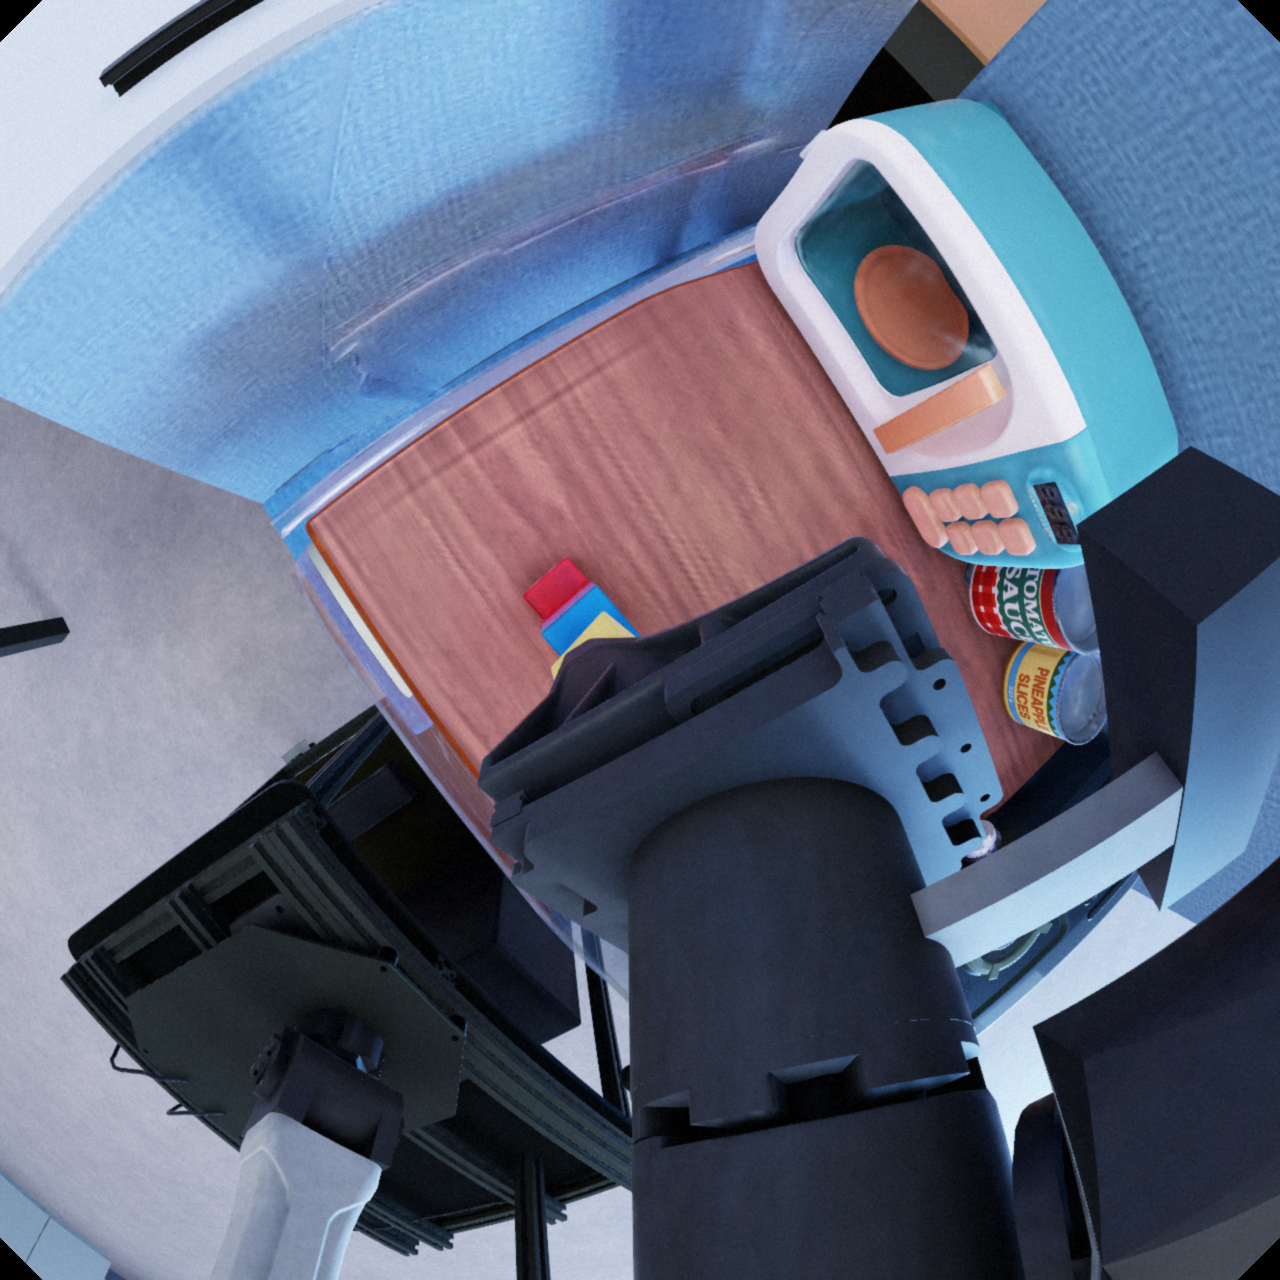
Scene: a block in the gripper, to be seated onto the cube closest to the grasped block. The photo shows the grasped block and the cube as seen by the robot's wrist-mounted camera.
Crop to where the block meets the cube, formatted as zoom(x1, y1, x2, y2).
zoom(450, 510, 710, 770)
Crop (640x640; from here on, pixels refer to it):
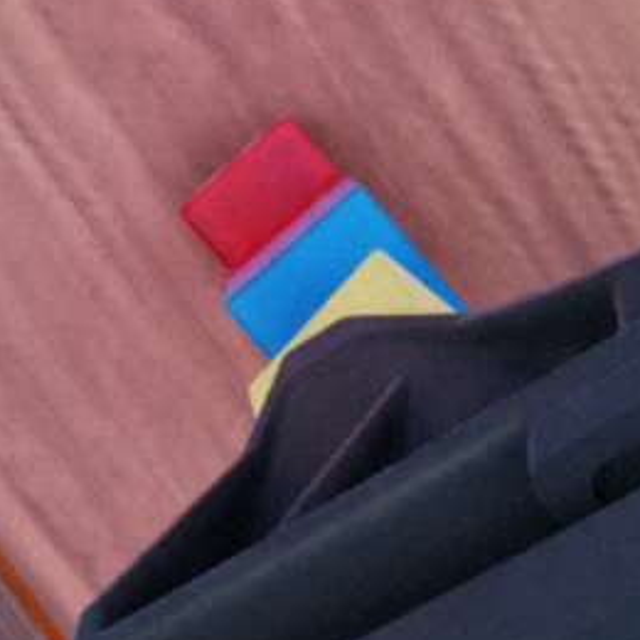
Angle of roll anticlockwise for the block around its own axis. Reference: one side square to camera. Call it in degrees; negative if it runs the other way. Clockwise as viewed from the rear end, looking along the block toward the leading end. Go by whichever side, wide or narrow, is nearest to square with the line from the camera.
22
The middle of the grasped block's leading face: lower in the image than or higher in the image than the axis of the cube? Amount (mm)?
8 mm lower
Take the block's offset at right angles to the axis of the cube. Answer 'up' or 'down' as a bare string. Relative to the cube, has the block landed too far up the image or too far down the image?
down
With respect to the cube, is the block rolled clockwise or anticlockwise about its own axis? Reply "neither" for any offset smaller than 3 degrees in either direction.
Anticlockwise
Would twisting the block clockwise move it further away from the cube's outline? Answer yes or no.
No
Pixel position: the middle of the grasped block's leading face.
(384, 375)
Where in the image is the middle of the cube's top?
(352, 314)
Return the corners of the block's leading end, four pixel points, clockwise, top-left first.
(374, 243), (518, 362), (393, 496), (245, 388)
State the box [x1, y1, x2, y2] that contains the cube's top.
[219, 181, 482, 443]
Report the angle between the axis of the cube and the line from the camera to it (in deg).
9
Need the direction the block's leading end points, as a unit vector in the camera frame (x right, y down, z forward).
[-0.27, -0.38, 0.89]
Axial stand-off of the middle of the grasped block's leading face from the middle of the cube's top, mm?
Can't tell exactly from nearly end-on: about 0 to 20 mm. A side view would help.
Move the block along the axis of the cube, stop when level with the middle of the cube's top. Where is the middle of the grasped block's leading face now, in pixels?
(377, 363)
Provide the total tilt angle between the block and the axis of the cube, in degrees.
16
